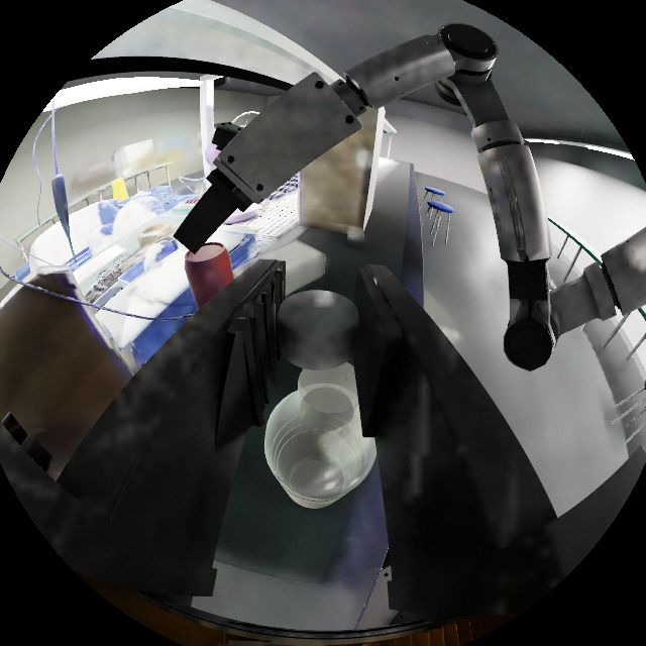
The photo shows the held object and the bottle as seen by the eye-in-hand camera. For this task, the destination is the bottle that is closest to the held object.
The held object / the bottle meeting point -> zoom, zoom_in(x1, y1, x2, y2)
zoom_in(250, 280, 440, 470)
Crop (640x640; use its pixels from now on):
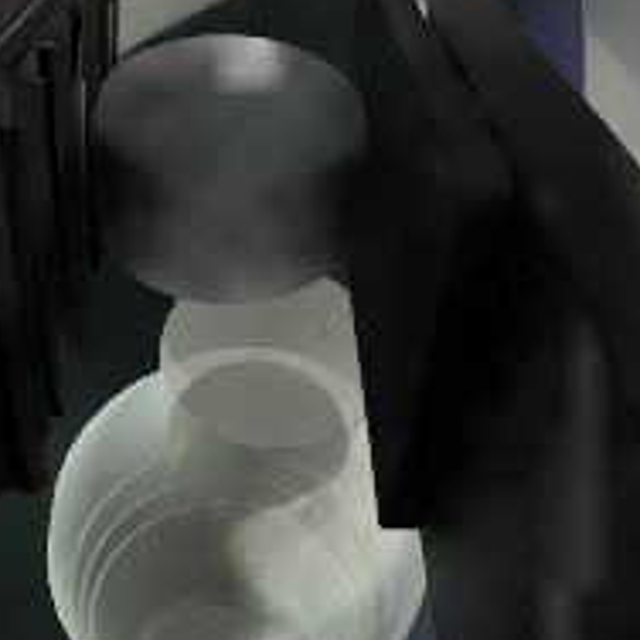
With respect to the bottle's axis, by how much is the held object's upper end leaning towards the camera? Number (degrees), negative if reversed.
-7
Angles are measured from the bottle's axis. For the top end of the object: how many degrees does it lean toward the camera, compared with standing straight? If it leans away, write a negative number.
-7°
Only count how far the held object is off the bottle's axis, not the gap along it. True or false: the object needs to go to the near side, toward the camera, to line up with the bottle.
True
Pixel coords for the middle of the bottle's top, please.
(272, 348)
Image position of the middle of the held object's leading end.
(224, 217)
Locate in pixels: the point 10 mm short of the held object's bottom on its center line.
(228, 135)
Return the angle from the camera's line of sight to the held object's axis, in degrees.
48°
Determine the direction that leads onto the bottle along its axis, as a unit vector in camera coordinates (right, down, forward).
[-0.06, 0.72, 0.69]
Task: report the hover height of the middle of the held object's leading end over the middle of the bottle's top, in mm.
9 mm
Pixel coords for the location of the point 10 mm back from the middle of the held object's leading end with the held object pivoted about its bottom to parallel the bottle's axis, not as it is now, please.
(229, 144)
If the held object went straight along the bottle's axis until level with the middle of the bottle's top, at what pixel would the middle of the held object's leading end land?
(221, 270)
